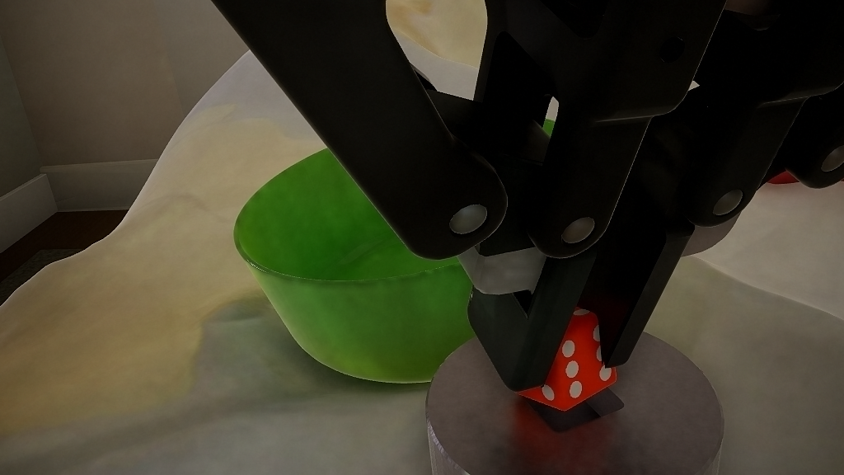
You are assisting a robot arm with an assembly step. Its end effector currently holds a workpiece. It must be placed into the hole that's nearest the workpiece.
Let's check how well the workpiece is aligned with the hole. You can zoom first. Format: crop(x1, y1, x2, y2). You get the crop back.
crop(470, 265, 680, 475)
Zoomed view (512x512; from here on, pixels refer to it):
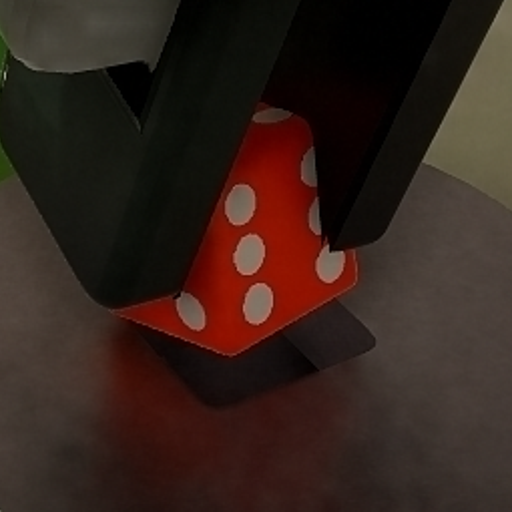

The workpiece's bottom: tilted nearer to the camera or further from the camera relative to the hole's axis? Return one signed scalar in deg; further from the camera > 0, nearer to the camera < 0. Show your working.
Bottom at (231, 301)
10 mm back along its center line: (210, 189)
If it were straight, that would be at (231, 202)
The difference has a component of 17.2 px further from the camera
At about 7.48 px/mm, that's 17.2 / 7.48 = 2.3 mm
Its rear end leans asin(2.3 / 10) = 13° that way, so its bottom points nearer to the camera
Final answer: -13

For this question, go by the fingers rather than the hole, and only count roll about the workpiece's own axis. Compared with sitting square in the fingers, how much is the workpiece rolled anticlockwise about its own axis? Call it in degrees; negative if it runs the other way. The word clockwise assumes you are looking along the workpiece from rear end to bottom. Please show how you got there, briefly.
Across its bottom, its midline runs from (163, 340) to (295, 265)
Square in the fingers, that would run from (150, 333) to (309, 271)
So it's rolled about 13° anticlockwise
Final answer: 13

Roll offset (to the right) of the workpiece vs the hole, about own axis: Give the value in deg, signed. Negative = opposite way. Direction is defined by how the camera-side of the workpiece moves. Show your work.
Across its bottom, its midline runs from (163, 340) to (295, 265)
Matched to the hole, that would run from (149, 333) to (309, 271)
So it's rolled about 14° to the right
Final answer: 14

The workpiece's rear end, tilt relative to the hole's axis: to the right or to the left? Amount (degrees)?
10° left

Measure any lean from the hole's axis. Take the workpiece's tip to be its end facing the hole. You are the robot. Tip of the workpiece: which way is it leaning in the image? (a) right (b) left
a

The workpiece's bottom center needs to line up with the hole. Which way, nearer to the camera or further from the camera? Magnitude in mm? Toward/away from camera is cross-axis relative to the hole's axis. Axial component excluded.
0.7 mm further

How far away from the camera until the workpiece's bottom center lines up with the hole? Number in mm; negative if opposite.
0.7
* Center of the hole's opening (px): (240, 318)
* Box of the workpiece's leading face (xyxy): [100, 246, 367, 366]
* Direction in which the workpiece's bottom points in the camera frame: [0.21, 0.96, 0.20]
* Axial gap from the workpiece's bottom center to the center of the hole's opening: 2.3 mm
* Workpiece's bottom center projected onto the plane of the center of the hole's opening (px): (231, 323)
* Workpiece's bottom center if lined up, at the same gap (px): (240, 296)
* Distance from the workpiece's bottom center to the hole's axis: 1.0 mm
